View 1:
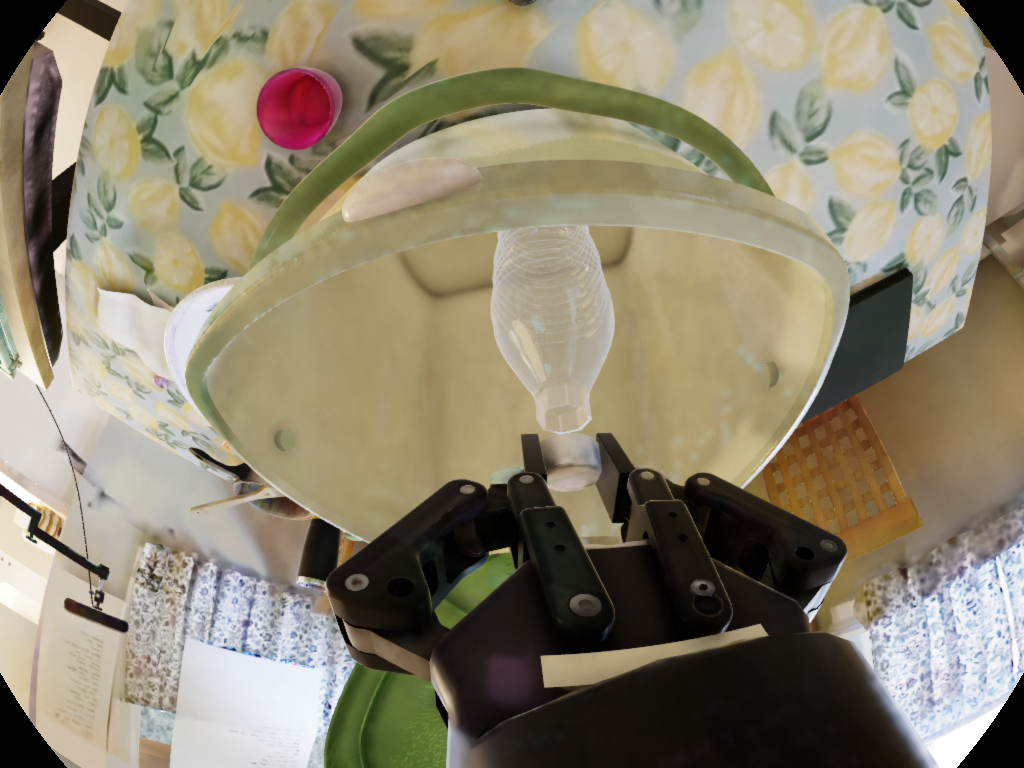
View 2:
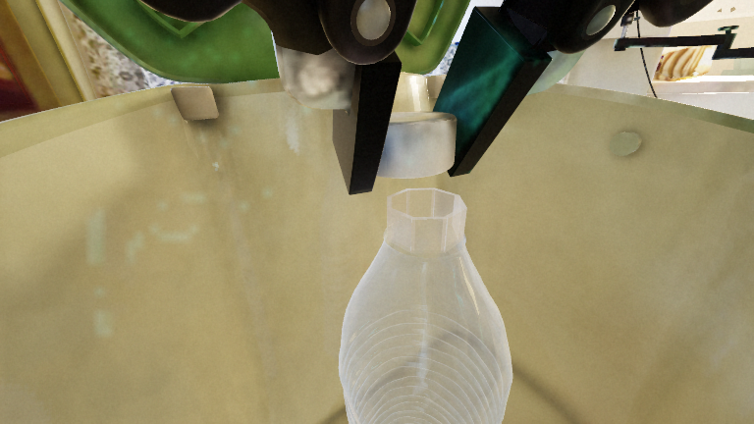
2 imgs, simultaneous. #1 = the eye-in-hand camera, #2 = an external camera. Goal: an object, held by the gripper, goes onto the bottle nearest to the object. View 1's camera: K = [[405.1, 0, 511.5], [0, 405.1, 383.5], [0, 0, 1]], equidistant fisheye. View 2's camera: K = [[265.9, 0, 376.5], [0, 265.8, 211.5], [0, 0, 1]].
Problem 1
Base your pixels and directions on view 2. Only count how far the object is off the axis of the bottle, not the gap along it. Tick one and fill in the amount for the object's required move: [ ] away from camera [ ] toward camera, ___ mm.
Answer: Toward camera, 8.1 mm
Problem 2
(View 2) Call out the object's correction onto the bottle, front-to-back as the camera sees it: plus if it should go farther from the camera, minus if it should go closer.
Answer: -8.1 mm
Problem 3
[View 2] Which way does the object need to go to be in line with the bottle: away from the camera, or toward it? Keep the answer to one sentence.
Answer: It needs to go toward the camera.
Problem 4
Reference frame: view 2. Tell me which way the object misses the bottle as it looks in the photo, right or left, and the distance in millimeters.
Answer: Left, 6.0 millimeters
